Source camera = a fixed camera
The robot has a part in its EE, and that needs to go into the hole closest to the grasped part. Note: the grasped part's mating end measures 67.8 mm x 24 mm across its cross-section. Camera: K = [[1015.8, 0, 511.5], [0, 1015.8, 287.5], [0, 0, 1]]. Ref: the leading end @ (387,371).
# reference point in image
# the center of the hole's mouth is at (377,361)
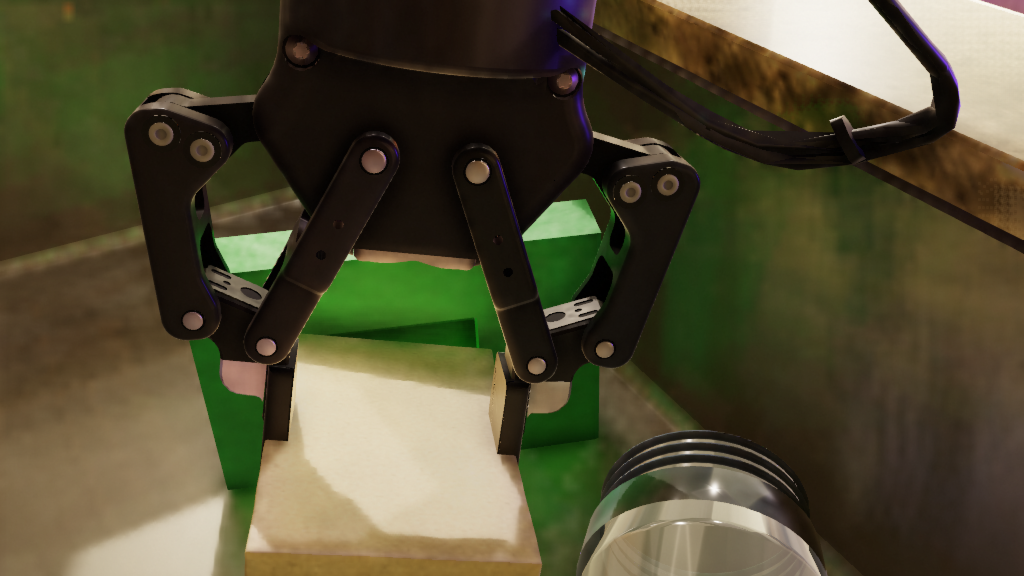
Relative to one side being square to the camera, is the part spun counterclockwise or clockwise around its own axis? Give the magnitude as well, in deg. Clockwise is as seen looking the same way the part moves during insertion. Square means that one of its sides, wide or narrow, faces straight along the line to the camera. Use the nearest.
Clockwise, 6°
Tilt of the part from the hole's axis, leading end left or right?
Right
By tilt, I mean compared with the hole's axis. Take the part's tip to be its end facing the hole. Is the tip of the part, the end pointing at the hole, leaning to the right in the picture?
Yes
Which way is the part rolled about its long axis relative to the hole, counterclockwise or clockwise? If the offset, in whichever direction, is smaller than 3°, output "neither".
Clockwise
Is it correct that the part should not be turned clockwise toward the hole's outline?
Yes
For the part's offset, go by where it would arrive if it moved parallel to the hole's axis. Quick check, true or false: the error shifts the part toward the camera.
True
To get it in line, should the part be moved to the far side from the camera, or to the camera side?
To the far side from the camera, 3.2 mm.
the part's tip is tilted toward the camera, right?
no
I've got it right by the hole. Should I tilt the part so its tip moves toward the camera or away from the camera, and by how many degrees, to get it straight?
Tip toward the camera, 8°
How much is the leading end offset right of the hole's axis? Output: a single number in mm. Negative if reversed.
+3.2
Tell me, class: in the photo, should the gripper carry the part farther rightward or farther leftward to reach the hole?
It should carry it farther leftward.
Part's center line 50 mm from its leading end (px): (388,454)
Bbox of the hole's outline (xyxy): [266, 317, 481, 404]
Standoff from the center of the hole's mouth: 10.3 mm
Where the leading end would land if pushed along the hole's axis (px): (386,353)
